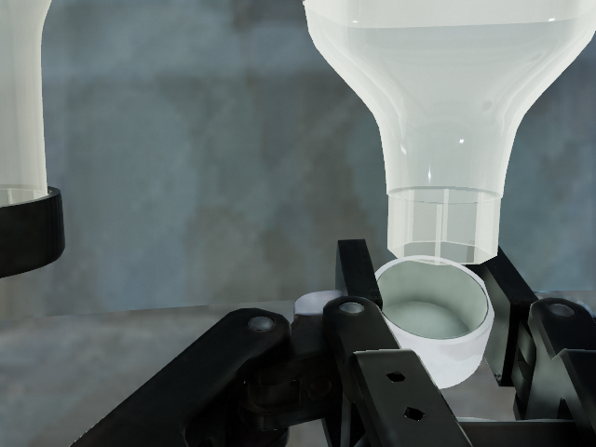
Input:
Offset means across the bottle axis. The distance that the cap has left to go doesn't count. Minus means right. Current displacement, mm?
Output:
2 mm
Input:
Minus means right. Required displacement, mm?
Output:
-2 mm
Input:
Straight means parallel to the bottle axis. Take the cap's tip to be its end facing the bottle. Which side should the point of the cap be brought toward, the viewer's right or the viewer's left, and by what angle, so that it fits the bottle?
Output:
The viewer's left, 6°
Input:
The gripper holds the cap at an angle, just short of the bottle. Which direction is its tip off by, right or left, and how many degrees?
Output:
Right, 6 degrees
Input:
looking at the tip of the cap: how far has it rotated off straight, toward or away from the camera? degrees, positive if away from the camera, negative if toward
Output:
-26°
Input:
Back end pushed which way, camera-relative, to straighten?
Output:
Toward the camera.
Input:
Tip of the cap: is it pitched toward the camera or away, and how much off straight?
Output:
Toward, 26°
